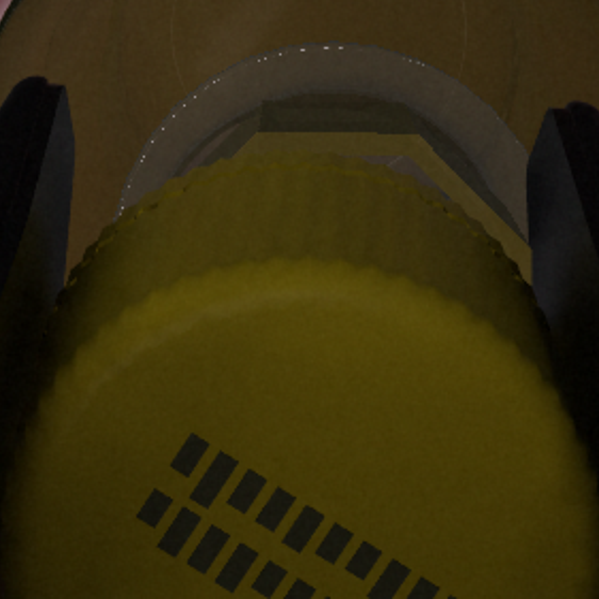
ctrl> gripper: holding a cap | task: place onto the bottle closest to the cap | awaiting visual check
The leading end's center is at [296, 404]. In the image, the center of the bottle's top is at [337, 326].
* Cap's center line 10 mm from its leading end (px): [298, 480]
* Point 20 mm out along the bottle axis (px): [344, 415]
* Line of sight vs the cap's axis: 24 deg
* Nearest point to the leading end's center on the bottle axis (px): [339, 352]
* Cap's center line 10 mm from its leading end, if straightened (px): [295, 454]
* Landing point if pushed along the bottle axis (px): [296, 375]
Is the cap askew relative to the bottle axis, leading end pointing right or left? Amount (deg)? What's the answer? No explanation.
Left, 1 deg
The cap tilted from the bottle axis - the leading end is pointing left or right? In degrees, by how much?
Left, 1 deg
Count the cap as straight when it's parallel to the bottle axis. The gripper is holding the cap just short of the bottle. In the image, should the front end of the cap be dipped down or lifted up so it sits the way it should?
down
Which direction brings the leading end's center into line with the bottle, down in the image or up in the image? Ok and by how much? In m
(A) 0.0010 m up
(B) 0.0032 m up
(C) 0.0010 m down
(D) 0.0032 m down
B
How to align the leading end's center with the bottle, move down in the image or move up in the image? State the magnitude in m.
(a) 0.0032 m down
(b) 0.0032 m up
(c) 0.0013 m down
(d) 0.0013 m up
b
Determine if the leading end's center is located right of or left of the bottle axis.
Left
